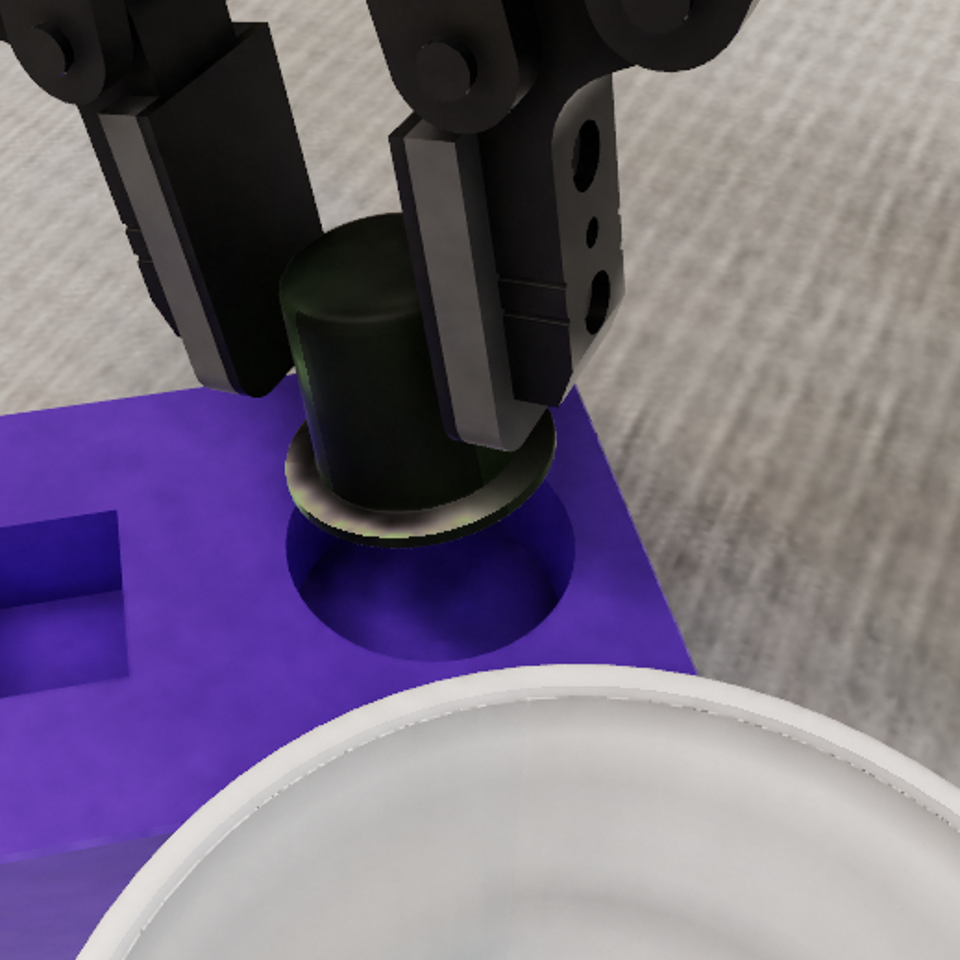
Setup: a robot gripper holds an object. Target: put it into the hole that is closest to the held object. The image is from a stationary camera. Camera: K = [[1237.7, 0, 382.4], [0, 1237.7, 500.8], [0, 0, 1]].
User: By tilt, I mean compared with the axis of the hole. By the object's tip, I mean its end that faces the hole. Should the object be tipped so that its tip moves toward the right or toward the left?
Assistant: Its tip should move toward the left.
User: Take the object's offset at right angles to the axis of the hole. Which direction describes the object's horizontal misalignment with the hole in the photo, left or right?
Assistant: Left
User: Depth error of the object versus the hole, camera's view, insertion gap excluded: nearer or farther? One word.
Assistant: farther
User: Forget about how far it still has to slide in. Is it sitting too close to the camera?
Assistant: No
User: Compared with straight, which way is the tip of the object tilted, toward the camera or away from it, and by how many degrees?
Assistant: Toward the camera, 7°
